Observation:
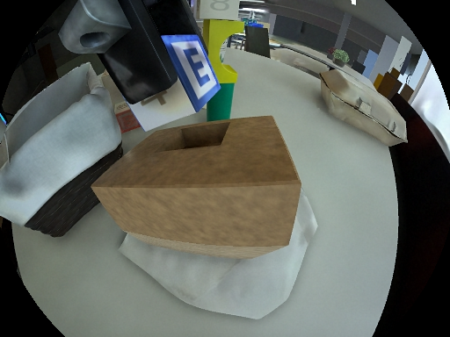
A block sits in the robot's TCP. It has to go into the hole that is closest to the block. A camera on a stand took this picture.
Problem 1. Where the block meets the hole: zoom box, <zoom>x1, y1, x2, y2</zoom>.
<zoom>100, 30, 260, 190</zoom>
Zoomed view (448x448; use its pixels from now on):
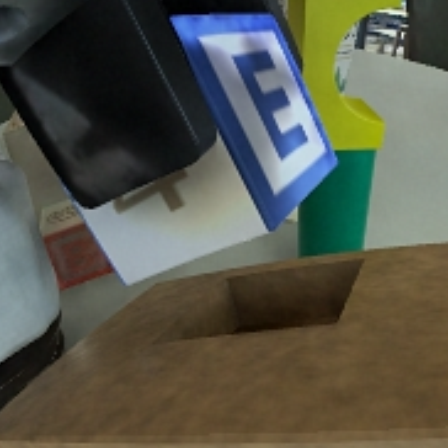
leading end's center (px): [234, 219]
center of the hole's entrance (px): [267, 295]
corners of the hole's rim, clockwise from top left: [150, 344], [224, 278], [365, 258], [337, 323]
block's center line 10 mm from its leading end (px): [207, 166]
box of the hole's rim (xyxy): [150, 258, 365, 344]
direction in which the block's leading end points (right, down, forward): [0.36, 0.72, 0.60]
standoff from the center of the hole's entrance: 14.8 mm
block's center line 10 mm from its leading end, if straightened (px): [221, 161]
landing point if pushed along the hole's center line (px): [255, 300]
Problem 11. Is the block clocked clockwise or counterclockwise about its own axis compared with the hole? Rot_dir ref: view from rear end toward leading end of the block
clockwise
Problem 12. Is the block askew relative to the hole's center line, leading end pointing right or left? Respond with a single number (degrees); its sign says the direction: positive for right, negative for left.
+13
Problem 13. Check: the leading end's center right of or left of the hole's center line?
left
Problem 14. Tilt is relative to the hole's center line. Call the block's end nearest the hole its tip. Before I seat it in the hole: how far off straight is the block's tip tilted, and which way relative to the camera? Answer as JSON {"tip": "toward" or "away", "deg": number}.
{"tip": "away", "deg": 4}
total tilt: 14°
